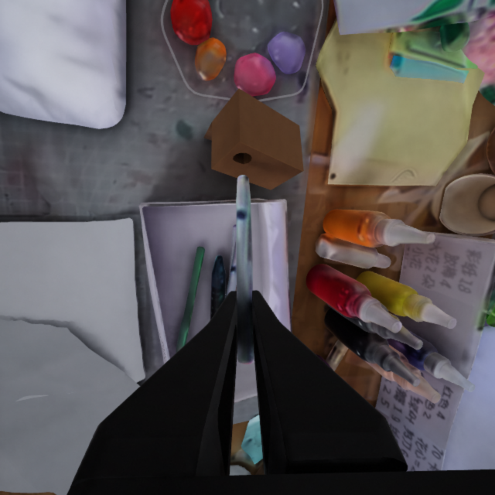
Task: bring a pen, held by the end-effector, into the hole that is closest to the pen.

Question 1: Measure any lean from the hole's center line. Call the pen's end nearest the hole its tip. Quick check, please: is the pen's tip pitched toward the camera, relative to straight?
No
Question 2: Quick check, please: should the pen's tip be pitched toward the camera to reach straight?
Yes
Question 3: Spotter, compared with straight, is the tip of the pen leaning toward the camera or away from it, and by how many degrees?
Away from the camera, 4°
